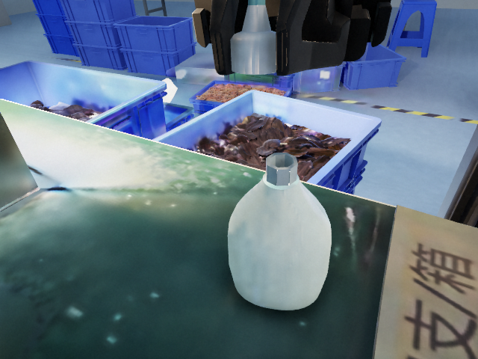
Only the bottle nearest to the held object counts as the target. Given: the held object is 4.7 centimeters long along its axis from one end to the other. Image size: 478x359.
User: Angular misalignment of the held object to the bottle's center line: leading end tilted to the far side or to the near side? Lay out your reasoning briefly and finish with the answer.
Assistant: Leading end at (256, 70)
10 mm back along its center line: (256, 36)
If it were straight, that would be at (255, 37)
The difference has a component of 1.0 px to the far side
At about 0.78 px/mm, that's 1.0 / 0.78 = 1.3 mm
Its tail end leans asin(1.3 / 10) = 7° that way, so its leading end points to the near side
Final answer: near side
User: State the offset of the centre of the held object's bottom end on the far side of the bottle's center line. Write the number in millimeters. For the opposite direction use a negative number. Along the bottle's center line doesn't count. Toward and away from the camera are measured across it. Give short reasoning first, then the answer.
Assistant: Leading end at (256, 70), bottle at (281, 160)
Gap along the axis ≈ 33.6 mm
Pushed straight on, it lands at (257, 157)
Its miss has a component of 2.8 px to the far side
Scale that way ≈ 1.42 px/mm
Offset = 2.8 / 1.42 = 2.0 mm
Final answer: 2.0
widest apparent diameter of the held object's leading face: 50 px
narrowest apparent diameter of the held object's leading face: 9 px
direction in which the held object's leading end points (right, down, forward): [0.02, 0.87, 0.49]
